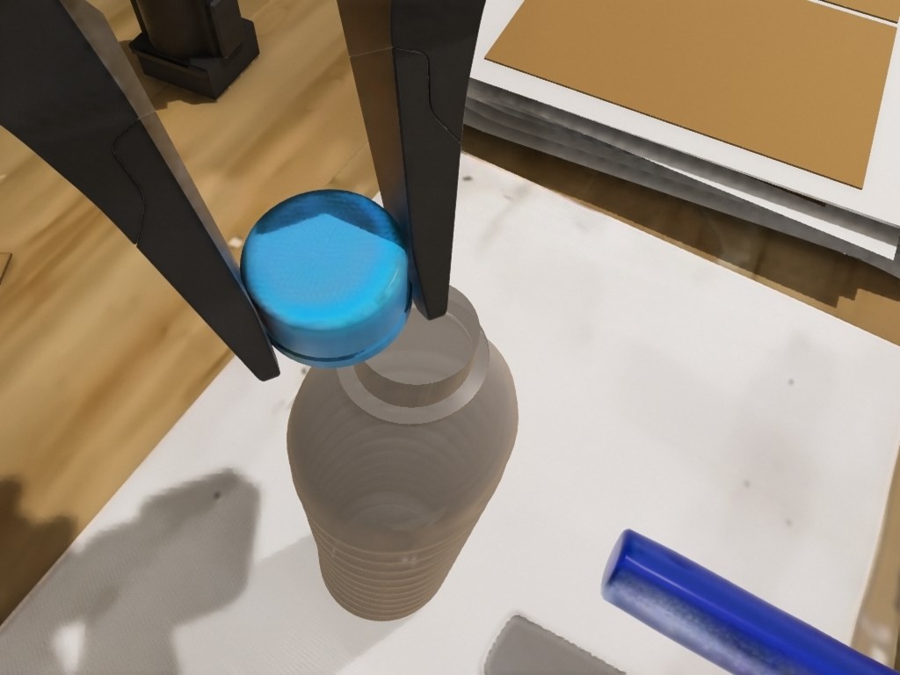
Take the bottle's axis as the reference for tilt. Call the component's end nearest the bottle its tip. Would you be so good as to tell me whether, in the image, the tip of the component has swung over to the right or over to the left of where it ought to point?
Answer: It has swung 3° over to the right.
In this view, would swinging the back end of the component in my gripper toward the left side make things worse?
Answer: Yes
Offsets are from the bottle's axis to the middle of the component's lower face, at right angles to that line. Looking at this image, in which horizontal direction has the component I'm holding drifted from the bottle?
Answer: To the left.
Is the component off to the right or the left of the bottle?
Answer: It's off to the left.
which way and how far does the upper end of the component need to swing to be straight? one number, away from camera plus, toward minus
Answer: +5°
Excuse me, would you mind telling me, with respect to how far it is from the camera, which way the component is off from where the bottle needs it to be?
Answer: Too far from the camera
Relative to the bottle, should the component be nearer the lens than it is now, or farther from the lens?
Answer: Nearer
